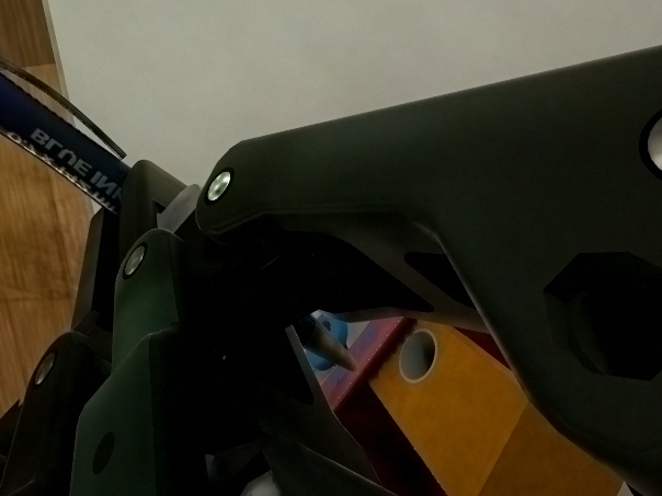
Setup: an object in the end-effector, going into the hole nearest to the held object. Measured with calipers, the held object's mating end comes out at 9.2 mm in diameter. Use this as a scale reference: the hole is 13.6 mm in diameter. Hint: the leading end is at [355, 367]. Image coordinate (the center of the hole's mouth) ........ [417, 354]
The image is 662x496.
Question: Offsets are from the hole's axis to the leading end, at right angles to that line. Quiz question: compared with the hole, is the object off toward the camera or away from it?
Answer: Toward it
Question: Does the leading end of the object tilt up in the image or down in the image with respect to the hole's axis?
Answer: Down
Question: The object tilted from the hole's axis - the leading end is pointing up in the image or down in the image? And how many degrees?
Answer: Down, 3°
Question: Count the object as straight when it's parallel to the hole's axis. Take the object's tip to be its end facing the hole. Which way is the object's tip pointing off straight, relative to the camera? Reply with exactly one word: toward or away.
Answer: away
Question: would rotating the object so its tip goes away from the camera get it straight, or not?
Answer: no
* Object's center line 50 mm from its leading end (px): [214, 260]
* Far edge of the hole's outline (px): [403, 346]
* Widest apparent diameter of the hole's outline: 50 px
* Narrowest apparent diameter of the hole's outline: 32 px
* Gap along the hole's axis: 19.3 mm
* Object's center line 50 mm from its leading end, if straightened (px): [202, 264]
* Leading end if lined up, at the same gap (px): [364, 318]
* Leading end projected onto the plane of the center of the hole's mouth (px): [412, 405]
